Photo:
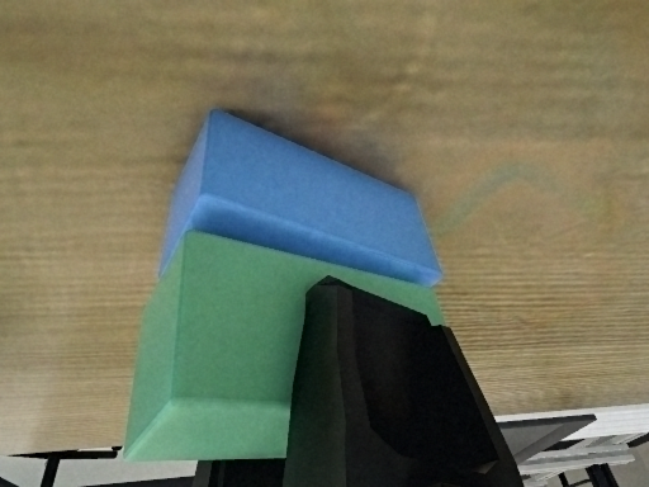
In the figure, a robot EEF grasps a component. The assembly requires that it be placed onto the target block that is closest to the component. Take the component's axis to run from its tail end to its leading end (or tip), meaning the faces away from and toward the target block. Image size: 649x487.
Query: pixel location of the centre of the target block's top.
(308,280)
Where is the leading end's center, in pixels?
(296,297)
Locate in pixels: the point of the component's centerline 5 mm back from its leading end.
(298,317)
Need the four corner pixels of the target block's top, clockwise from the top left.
(200,194), (447,277), (374,333), (153,284)
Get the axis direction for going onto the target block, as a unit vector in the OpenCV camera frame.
[-0.11, -0.76, 0.64]
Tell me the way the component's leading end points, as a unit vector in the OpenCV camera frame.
[-0.14, -0.78, 0.60]
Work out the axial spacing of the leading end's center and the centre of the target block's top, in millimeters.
4.1 mm
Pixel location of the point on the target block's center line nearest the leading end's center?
(309,295)
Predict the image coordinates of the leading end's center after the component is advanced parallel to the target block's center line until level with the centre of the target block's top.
(294,282)
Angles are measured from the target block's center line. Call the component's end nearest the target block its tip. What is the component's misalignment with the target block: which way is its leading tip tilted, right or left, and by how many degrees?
Left, 2 degrees
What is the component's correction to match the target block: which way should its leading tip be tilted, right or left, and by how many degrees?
Right, 2 degrees
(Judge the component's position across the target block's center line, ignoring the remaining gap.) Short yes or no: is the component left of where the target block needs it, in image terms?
Yes
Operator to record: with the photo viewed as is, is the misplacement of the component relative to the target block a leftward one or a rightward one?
Leftward
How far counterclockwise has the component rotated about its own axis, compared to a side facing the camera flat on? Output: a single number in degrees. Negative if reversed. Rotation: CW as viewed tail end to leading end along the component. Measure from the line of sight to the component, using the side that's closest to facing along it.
-32
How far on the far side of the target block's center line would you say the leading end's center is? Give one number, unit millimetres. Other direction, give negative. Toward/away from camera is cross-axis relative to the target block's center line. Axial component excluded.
+0.3
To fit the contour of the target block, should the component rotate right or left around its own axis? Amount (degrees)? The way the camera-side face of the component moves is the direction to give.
Right, 1°
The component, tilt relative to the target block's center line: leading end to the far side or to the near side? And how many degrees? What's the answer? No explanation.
Near side, 3°
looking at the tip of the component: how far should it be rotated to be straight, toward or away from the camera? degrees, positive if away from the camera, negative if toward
+3°
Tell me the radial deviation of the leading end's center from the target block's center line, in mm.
3.1 mm
